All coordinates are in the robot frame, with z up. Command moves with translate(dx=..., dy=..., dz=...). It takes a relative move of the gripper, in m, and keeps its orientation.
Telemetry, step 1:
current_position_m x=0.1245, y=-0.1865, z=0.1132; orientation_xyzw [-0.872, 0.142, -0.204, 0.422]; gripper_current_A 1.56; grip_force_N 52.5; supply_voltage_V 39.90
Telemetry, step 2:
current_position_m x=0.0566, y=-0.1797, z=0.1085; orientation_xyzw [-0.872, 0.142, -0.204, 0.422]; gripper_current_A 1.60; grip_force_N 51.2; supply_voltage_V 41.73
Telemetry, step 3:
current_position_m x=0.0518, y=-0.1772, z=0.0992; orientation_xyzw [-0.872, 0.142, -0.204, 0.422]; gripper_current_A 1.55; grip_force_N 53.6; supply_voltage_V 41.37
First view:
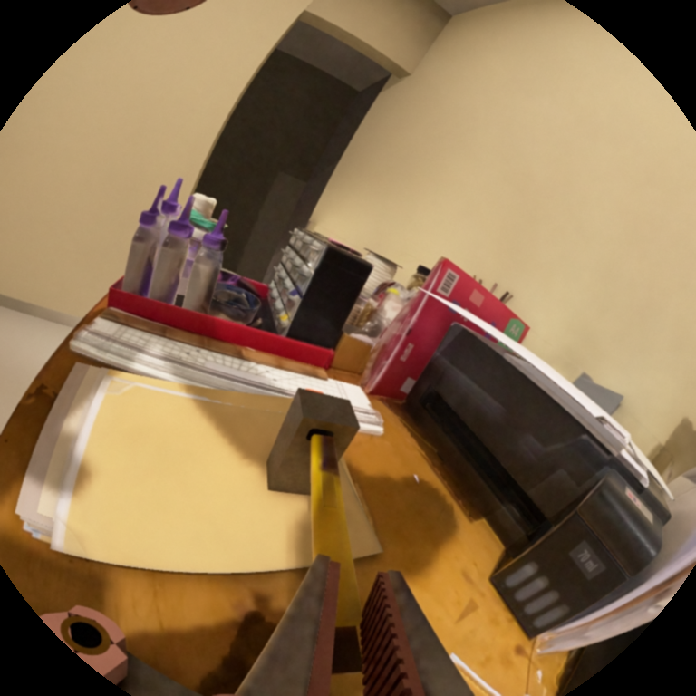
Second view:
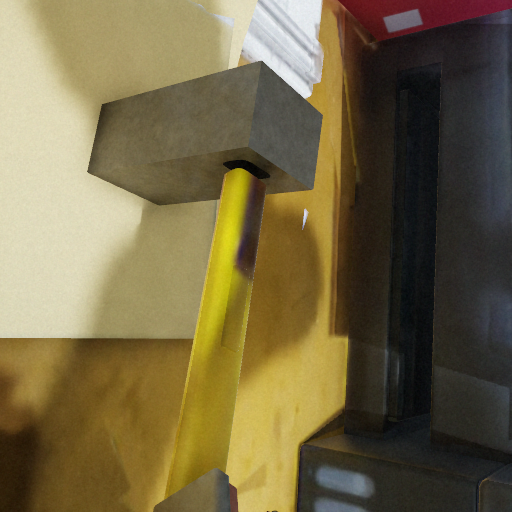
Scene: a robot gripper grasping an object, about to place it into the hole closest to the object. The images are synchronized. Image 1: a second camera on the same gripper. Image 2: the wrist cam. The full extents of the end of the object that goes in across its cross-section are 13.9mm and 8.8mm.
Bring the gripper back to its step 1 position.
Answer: translate(dx=0.0727, dy=-0.0093, dz=0.0140)
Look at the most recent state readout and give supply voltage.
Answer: 41.37 V
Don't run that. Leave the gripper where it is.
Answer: translate(dx=0.0000, dy=0.0000, dz=0.0000)
